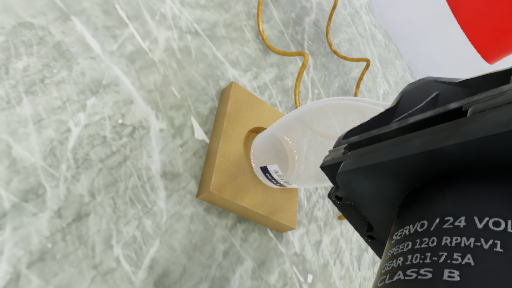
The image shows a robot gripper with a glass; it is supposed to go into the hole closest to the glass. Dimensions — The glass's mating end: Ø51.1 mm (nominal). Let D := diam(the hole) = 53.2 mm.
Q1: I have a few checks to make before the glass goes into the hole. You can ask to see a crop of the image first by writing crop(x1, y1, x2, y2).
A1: crop(200, 90, 350, 240)
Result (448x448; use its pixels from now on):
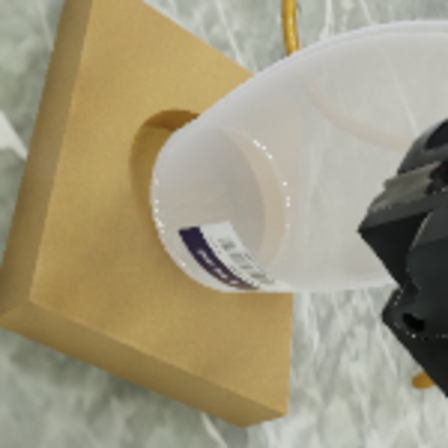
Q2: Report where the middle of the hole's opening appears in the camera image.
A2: [200, 191]
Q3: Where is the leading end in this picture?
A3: [222, 204]
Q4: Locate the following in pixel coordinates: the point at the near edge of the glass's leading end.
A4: [158, 237]
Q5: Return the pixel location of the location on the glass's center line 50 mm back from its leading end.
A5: [349, 162]
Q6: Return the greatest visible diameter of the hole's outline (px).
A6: 180 px
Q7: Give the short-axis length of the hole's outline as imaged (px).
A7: 120 px
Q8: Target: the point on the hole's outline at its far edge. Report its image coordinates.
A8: [250, 166]
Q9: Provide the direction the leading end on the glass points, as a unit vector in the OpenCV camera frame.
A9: [-0.56, 0.24, 0.80]
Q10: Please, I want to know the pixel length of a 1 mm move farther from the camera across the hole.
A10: 2.3
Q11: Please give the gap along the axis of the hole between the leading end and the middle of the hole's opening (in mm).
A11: 14.8 mm
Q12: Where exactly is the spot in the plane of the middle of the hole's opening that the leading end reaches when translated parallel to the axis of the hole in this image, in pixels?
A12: [187, 222]
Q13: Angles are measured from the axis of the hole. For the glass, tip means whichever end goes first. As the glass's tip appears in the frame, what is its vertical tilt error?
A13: Tip tilted up
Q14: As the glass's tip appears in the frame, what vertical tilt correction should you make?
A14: Tip tilted down
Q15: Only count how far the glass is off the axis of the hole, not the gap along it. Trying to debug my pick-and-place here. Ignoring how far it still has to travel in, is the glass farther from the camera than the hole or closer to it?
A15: Closer
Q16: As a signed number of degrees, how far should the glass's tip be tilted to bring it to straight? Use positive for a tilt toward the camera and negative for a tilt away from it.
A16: +10°
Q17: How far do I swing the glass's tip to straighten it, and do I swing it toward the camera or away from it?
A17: 10°, toward the camera
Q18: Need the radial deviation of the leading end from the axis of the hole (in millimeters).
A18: 12.8 mm
